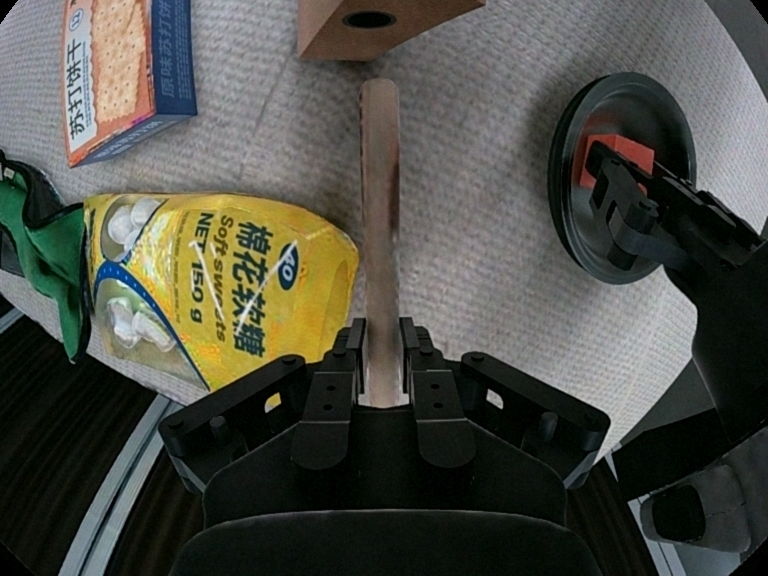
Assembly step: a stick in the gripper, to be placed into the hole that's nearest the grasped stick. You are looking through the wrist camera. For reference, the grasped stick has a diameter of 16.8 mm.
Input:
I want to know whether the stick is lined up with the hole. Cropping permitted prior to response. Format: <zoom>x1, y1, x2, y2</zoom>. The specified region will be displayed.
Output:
<zoom>220, 0, 530, 310</zoom>
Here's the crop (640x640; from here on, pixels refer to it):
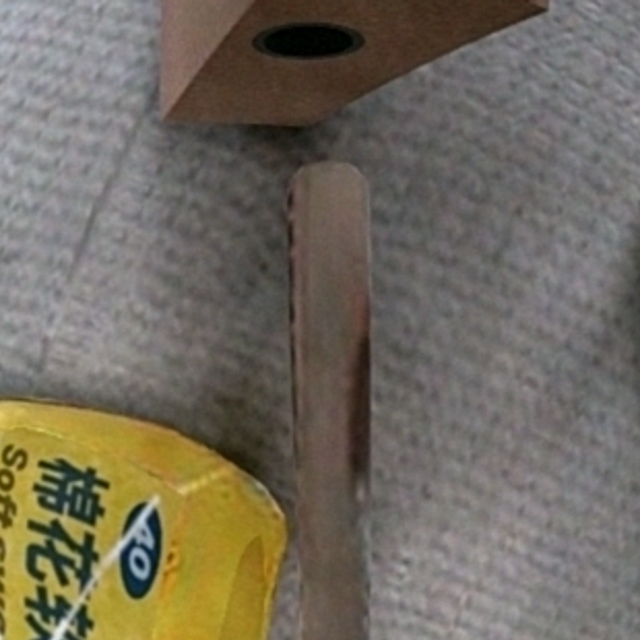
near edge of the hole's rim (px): (307, 26)
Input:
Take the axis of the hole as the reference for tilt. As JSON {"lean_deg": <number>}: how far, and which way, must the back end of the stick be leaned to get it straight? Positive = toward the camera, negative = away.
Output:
{"lean_deg": -5}
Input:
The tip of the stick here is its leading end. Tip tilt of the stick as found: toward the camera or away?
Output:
As found, the tip is tilted 5° away from the camera.
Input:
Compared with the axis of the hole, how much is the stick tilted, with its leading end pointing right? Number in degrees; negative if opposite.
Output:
0
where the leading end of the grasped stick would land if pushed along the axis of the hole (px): (326, 55)
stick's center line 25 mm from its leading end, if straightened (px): (328, 284)
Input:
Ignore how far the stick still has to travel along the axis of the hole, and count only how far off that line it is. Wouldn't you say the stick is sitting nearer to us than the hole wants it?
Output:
No
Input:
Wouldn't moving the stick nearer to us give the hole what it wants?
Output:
Yes
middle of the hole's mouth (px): (308, 42)
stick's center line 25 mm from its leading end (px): (329, 284)
